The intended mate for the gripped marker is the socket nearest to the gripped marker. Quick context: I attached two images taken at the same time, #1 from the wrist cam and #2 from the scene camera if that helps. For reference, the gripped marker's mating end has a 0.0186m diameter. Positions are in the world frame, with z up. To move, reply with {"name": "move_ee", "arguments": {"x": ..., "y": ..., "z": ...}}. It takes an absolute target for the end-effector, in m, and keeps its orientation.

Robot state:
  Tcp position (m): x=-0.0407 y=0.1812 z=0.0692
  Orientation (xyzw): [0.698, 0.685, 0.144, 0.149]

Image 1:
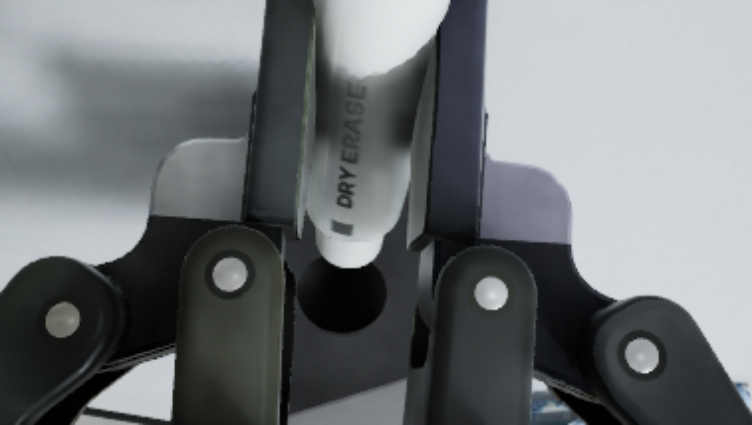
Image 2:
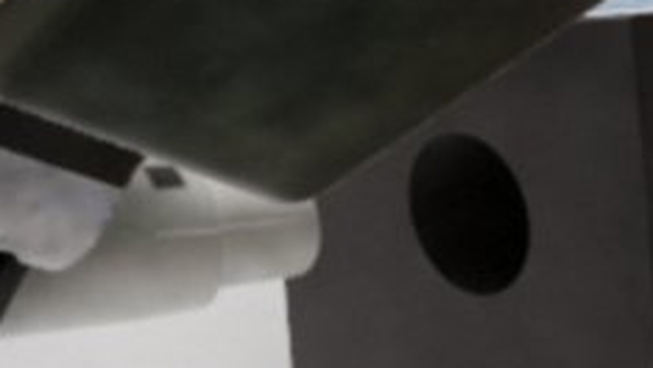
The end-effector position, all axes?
x=-0.0407 y=0.1812 z=0.0692
